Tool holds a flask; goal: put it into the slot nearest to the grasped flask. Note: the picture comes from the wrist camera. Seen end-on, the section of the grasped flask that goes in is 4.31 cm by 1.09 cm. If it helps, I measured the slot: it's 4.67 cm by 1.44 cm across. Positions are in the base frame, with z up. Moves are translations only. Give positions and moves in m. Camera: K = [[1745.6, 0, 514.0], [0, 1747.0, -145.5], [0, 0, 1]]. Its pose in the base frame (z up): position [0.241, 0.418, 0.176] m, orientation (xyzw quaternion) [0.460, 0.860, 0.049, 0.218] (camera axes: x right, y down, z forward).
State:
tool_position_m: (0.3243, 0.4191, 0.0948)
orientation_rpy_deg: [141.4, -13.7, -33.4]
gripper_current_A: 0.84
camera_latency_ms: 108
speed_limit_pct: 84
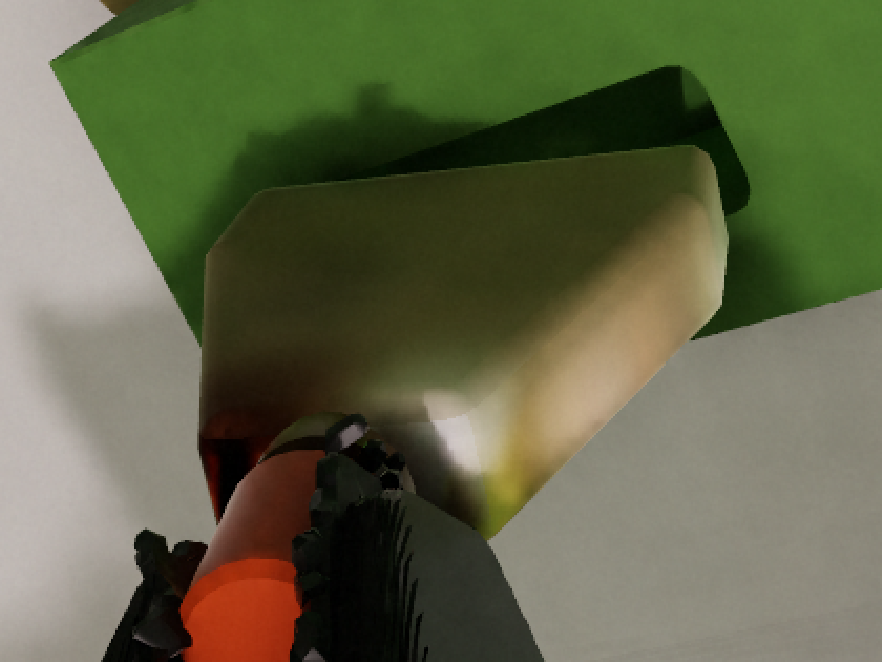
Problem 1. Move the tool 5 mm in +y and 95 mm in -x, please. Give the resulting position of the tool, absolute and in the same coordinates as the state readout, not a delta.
(0.2293, 0.4241, 0.0948)
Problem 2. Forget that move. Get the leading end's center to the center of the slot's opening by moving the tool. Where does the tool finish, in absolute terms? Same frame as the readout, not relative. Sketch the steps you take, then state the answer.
Now at (0.3243, 0.4191, 0.0948)
Move by (0.0006, 0.0002, -0.0029)
x: 0.3243 + 0.0006 = 0.3249
y: 0.4191 + 0.0002 = 0.4193
z: 0.0948 - 0.0029 = 0.0919
Final answer: (0.3249, 0.4193, 0.0919)
